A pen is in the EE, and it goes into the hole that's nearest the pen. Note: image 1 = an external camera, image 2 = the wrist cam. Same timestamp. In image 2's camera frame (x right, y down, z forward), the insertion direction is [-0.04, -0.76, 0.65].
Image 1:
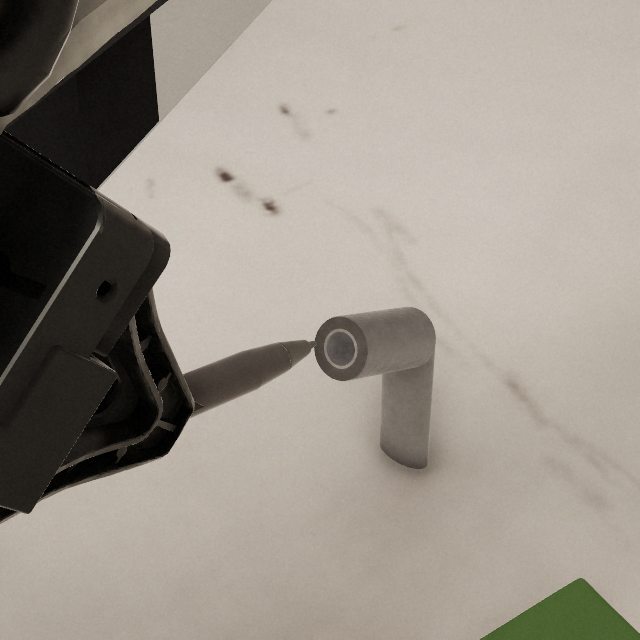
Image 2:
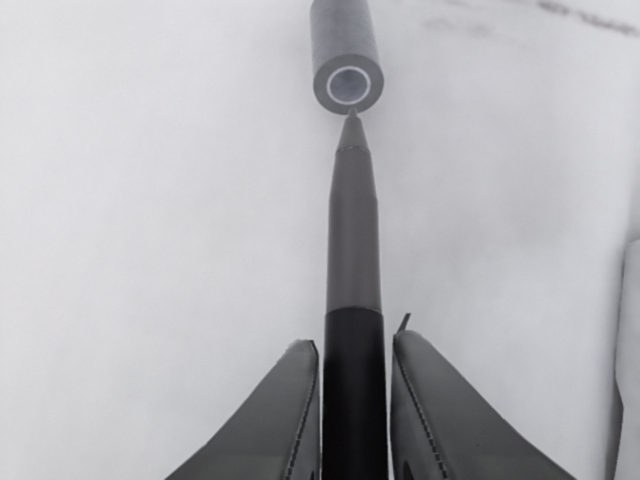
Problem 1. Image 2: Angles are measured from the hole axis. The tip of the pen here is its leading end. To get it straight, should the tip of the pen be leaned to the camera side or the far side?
Lean it 14.3° to the far side.

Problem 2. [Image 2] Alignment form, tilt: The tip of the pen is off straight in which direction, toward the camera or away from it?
The tip is off straight by 14.3° toward the camera.
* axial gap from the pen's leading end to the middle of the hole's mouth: 12 mm

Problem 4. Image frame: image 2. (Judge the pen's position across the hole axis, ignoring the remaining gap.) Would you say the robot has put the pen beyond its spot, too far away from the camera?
No

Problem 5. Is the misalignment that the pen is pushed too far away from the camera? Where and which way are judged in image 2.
No
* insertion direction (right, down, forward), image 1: [0.57, -0.08, 0.82]
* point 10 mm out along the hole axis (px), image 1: (316, 352)
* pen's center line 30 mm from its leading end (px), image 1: (221, 381)
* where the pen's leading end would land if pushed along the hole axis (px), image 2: (348, 74)

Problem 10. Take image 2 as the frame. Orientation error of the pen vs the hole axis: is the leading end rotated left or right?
right

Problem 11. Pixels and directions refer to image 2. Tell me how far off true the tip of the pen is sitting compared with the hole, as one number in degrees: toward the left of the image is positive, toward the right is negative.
-5.4°
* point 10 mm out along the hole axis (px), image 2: (352, 113)
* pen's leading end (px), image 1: (316, 342)
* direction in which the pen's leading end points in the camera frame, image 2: [0.02, -0.90, 0.43]
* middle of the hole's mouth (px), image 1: (340, 348)
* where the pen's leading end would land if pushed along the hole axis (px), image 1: (344, 338)
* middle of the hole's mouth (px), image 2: (348, 86)
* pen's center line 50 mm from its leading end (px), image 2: (354, 358)
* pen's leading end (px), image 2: (352, 107)

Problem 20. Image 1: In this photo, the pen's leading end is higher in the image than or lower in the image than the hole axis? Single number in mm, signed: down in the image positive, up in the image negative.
-2

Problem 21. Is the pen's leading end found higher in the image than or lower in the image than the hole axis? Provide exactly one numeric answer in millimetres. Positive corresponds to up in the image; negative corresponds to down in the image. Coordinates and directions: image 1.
2
